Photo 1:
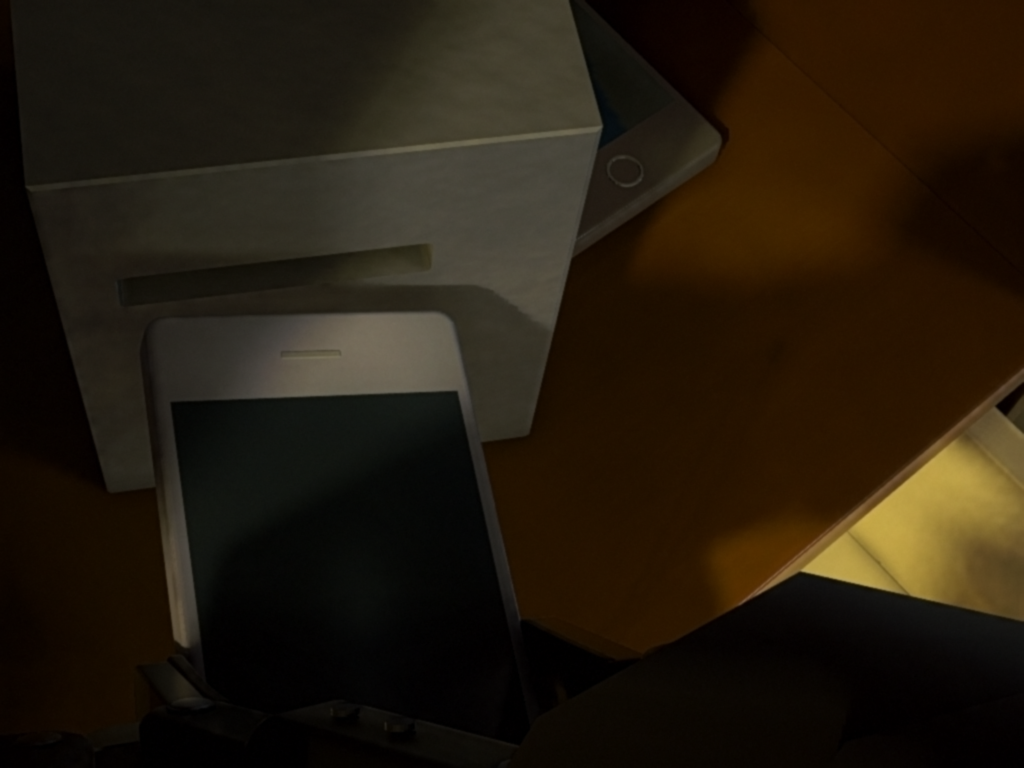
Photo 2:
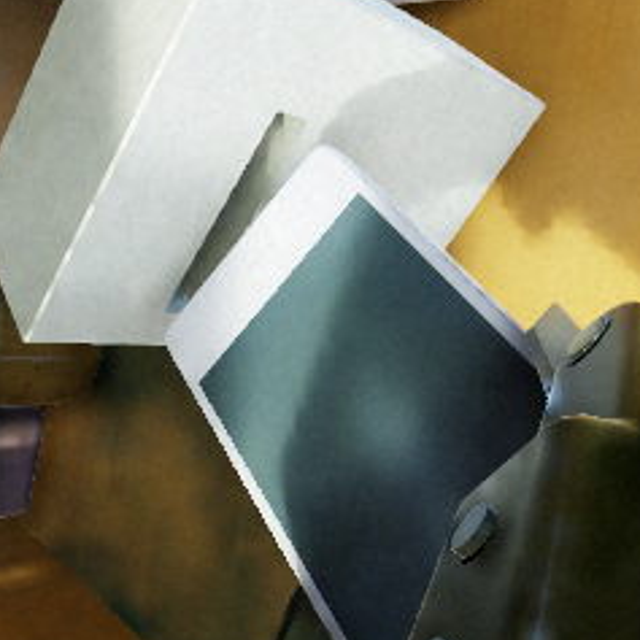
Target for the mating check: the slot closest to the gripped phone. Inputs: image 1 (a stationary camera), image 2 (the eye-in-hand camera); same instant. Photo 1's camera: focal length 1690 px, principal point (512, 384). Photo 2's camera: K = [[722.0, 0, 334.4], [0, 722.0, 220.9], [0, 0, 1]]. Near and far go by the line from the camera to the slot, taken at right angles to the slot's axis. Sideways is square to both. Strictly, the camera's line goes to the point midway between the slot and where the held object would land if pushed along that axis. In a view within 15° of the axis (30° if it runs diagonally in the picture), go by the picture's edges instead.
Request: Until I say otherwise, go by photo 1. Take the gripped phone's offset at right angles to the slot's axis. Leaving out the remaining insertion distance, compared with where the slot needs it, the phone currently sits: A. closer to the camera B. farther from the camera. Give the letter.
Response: A
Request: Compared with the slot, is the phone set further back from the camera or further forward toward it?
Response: Further forward
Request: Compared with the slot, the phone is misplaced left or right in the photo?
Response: Right
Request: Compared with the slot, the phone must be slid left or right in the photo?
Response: Left
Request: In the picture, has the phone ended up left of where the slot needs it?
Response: No
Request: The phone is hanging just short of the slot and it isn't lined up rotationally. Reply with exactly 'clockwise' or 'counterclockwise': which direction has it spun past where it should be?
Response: clockwise
